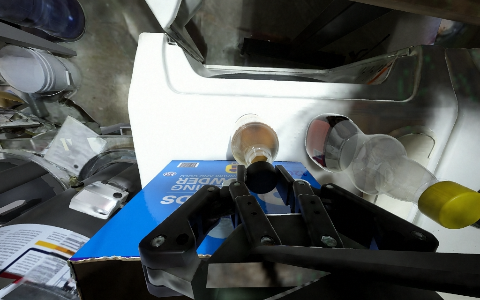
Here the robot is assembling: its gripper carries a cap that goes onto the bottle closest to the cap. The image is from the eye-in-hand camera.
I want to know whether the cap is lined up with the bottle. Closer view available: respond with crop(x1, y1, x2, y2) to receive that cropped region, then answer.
crop(200, 130, 300, 230)
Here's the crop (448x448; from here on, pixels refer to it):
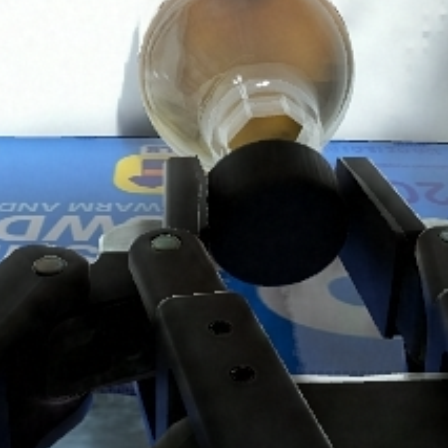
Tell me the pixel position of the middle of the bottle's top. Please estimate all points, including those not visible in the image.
[272, 156]
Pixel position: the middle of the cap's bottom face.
[268, 196]
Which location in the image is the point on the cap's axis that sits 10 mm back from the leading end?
[276, 226]
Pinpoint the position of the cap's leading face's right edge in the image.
[336, 178]
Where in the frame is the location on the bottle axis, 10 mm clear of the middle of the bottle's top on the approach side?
[277, 174]
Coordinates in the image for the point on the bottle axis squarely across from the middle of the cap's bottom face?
[280, 184]
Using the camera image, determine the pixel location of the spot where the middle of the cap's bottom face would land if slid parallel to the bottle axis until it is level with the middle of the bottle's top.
[261, 167]
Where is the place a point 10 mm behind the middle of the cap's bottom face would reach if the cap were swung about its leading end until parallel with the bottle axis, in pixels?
[274, 218]
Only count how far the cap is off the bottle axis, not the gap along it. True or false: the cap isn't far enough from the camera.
False
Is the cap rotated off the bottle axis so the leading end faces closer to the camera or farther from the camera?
Closer
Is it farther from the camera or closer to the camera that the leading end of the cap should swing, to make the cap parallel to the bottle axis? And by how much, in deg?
11° farther
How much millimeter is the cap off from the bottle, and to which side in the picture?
3.2 mm to the left
